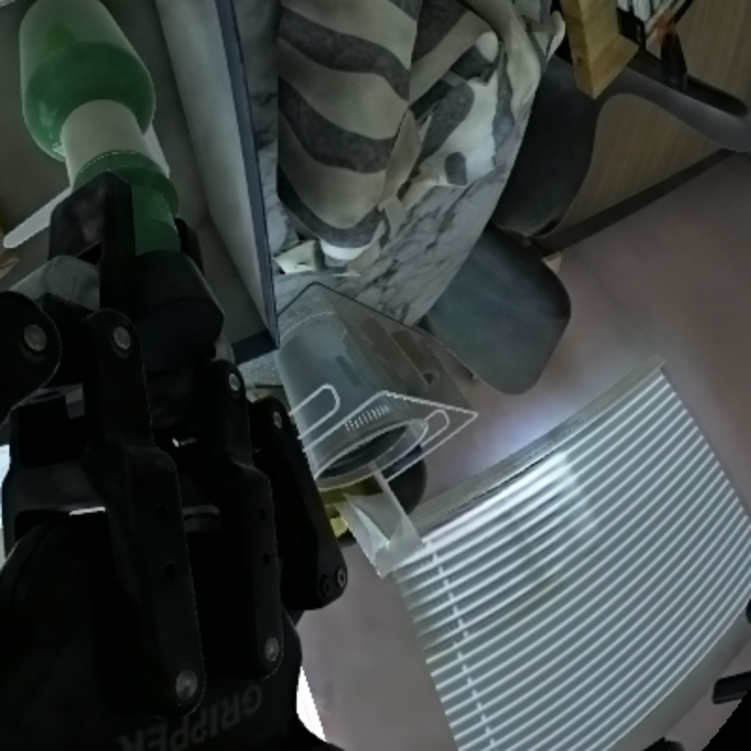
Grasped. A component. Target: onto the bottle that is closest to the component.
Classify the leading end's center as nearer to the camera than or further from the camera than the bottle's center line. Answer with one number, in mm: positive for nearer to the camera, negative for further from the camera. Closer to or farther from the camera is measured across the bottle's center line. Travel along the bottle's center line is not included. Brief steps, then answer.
Leading end at (151, 288), bottle at (139, 253)
Gap along the axis ≈ 9.3 mm
Pushed straight on, it lands at (142, 260)
Its miss has a component of 7.1 px further from the camera
Scale that way ≈ 3.13 px/mm
Offset = 7.1 / 3.13 = 2.3 mm
So: -2.3

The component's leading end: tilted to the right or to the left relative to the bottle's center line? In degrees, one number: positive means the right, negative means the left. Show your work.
Leading end at (151, 288)
10 mm back along its center line: (165, 320)
If it were straight, that would be at (162, 321)
The difference has a component of 3.4 px to the right
At about 4.83 px/mm, that's 3.4 / 4.83 = 0.7 mm
Its tail end leans asin(0.7 / 10) = 4° that way, so its leading end points to the left
So: -4

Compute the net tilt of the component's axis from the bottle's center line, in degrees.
4°
